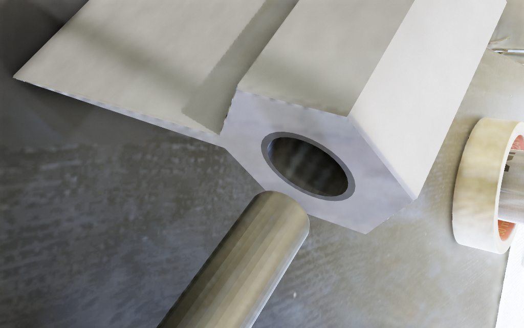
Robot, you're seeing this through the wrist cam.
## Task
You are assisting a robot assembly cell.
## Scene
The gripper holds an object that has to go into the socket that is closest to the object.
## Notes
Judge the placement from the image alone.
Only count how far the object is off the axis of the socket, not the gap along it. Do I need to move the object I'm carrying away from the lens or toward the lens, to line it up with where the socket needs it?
I need to move it away from the lens.
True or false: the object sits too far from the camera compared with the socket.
False
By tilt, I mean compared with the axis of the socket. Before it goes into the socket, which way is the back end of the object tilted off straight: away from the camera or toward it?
The back end is tilted 13.3° toward the camera.
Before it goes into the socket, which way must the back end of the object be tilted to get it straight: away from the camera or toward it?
The back end must be tilted 13.3° away from the camera.
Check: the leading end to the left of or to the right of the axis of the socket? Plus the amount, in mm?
0.3 mm right
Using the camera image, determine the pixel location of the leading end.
[282, 212]
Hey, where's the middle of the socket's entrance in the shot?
[306, 168]
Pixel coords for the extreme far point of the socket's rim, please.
[296, 185]
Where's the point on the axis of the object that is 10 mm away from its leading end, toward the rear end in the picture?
[245, 267]
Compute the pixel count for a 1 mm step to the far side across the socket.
3.3
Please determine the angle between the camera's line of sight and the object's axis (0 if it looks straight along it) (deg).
53.0
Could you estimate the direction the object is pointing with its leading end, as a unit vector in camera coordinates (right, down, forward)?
[0.47, -0.61, 0.64]
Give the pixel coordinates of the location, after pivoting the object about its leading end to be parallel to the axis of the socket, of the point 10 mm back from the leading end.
[245, 276]
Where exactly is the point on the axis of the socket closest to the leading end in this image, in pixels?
[275, 221]
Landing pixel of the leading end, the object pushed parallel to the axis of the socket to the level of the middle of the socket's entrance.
[315, 157]
